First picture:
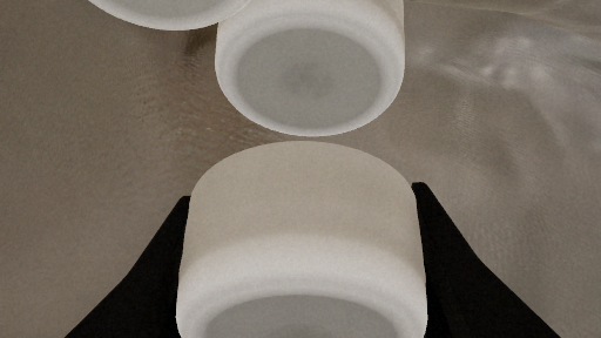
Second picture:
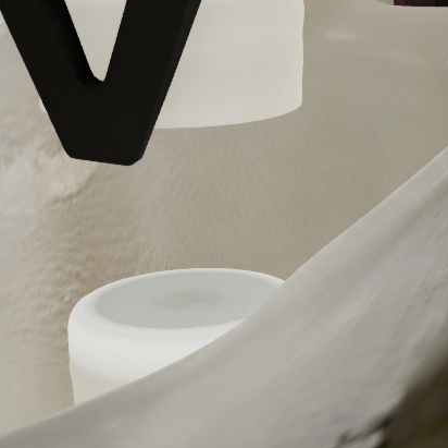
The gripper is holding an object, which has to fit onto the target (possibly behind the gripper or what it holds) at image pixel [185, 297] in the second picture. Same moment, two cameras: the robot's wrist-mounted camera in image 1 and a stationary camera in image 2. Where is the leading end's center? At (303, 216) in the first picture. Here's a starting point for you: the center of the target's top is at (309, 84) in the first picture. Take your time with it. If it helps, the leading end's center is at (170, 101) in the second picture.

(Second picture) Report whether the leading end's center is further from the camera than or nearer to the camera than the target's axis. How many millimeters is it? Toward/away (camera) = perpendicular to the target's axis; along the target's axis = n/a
Further, 0.2 mm
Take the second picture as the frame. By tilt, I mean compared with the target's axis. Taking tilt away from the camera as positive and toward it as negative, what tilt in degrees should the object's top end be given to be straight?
+3.3°
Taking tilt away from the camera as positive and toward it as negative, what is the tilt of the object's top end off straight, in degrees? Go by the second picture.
-3.3°
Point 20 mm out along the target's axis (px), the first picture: (307, 141)
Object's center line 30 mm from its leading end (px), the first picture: (301, 334)
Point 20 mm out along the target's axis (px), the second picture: (178, 207)
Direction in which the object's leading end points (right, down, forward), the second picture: [0.02, 0.94, 0.34]
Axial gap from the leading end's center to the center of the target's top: 42.3 mm
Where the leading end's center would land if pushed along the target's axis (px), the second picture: (185, 296)
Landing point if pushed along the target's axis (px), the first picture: (309, 84)
